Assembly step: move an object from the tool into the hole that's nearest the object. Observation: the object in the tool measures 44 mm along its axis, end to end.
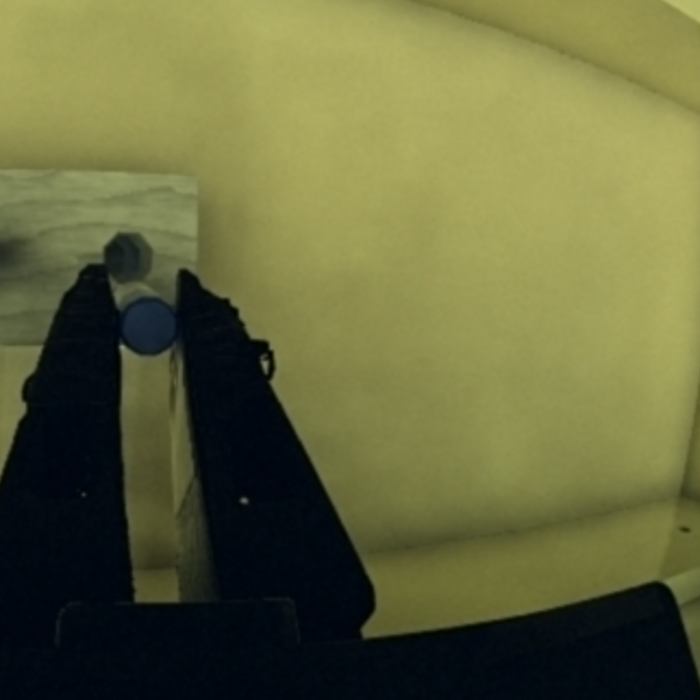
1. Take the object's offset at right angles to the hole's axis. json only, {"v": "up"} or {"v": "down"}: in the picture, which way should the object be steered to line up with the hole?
{"v": "up"}
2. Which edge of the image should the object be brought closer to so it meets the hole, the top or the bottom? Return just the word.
top
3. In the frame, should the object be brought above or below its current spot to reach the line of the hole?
Above
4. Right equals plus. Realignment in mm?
-0.7 mm
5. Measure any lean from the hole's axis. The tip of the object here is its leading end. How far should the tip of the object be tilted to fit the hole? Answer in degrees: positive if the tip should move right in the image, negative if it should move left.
-10°
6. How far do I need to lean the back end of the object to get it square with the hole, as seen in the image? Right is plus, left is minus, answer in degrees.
10°
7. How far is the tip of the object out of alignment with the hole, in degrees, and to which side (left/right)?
10 degrees, right
